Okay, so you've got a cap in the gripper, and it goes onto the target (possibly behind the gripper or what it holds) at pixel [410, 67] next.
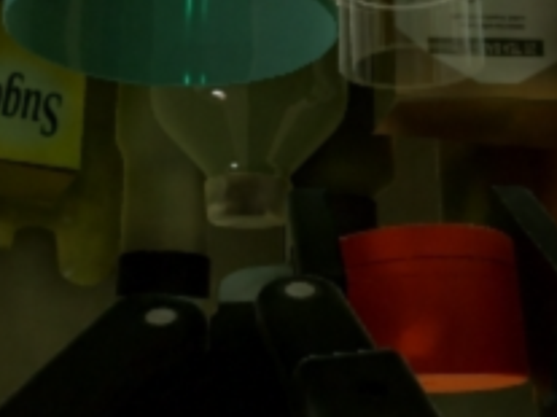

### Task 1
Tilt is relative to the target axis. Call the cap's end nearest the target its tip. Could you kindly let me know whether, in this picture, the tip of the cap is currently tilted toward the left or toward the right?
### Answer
The tip is tilted toward the left.

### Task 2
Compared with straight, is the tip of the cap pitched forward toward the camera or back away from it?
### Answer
The tip is pitched back away from the camera.
